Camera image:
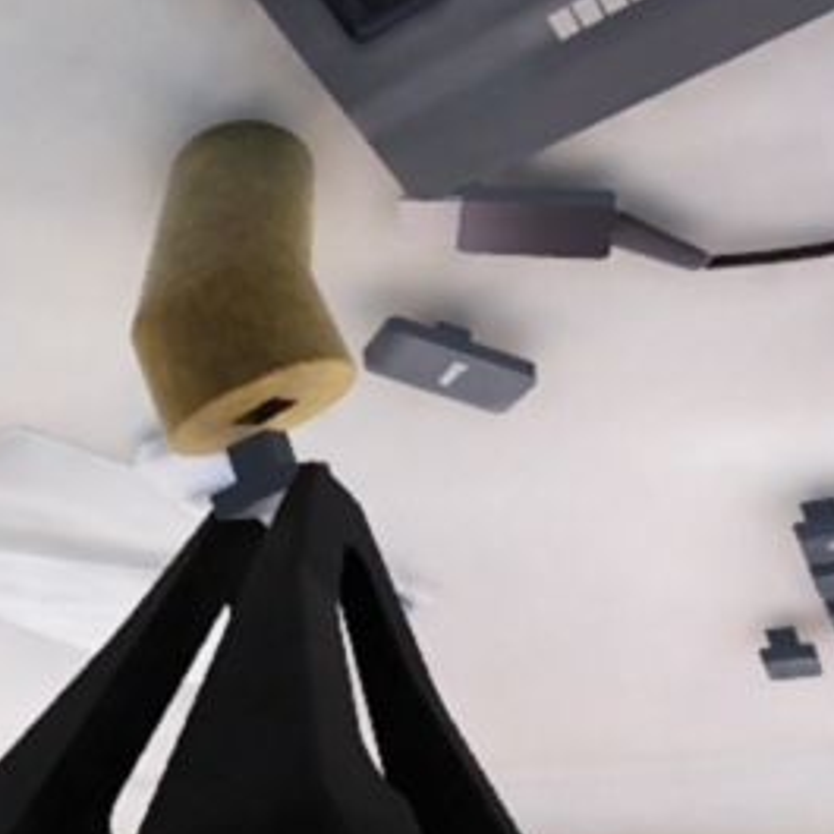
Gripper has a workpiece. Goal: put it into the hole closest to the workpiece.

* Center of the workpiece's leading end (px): (255, 439)
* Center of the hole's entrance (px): (264, 412)
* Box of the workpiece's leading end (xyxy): [223, 428, 287, 448]
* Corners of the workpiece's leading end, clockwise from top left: (223, 448), (263, 428), (287, 430), (248, 448)
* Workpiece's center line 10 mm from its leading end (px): (275, 494)
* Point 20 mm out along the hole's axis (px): (311, 523)
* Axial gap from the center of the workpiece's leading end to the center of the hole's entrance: 2.5 mm
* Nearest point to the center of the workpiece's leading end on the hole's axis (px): (270, 425)
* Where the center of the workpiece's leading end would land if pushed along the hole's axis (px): (250, 425)

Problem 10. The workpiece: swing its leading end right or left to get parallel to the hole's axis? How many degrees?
3° left

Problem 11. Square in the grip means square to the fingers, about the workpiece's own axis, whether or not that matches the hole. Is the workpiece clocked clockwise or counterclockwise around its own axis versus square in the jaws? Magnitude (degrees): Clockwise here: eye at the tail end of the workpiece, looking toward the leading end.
Can't tell exactly from this view: probably between 8° clockwise and 22° counterclockwise. A closer look or another angle would help.

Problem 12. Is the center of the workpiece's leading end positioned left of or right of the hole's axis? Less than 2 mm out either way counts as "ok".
Left

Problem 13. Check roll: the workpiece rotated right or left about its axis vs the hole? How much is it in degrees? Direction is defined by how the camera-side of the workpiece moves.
Hard to tell from this view: probably between 14° left and 16° right. A closer look or another angle would help.

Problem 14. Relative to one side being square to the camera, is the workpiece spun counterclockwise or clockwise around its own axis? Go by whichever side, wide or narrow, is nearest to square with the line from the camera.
Counterclockwise
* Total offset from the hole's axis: 5.3 mm
